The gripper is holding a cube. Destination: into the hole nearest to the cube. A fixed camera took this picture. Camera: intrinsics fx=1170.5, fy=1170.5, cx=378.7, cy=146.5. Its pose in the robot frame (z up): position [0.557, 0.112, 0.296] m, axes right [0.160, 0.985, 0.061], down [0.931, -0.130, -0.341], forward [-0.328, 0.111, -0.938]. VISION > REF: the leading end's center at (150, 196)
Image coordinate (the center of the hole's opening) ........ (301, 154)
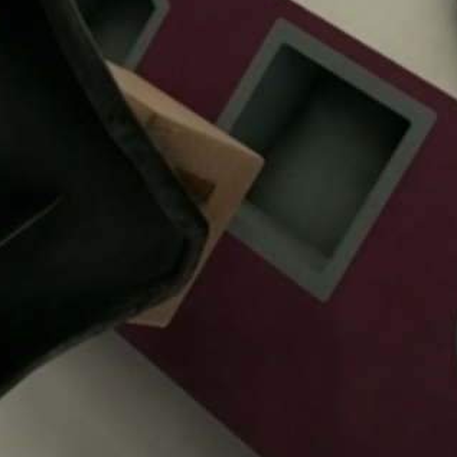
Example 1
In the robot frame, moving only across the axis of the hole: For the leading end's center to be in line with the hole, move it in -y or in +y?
+y

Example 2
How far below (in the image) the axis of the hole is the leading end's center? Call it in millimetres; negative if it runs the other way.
13.9

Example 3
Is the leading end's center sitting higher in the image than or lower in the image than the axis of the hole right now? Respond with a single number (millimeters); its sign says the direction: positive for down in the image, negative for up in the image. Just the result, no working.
13.9

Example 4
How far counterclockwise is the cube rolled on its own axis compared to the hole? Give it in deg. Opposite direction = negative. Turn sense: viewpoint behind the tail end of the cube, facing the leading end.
1

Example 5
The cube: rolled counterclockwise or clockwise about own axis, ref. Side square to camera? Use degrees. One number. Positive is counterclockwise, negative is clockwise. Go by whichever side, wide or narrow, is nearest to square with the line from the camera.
-15

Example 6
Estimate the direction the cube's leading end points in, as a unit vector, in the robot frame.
[-0.03, 0.46, -0.89]

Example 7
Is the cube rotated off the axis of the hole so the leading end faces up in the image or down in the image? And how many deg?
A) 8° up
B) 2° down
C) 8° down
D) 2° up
B

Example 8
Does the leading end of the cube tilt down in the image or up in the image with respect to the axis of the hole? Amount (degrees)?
2° down

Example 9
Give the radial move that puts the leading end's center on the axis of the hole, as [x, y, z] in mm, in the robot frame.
[-8.7, 10.8, 6.7]

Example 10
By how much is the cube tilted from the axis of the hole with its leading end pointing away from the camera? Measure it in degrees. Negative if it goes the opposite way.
1

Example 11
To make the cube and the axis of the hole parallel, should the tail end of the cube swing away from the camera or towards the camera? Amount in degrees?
1° away

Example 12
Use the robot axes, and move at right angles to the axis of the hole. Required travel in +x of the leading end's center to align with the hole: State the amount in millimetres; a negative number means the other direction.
-8.7

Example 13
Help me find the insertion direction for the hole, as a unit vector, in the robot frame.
[-0.05, 0.49, -0.87]

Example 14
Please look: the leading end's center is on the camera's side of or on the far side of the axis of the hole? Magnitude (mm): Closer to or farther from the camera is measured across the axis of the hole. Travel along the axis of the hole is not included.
6.6 mm to the far side

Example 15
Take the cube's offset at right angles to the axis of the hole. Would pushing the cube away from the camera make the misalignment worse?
Yes

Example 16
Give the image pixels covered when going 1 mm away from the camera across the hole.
4.8

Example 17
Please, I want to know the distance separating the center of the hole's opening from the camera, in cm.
21.0 cm

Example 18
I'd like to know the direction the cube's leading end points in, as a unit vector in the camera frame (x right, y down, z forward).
[0.40, 0.22, 0.89]

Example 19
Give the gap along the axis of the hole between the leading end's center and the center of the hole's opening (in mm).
29.6
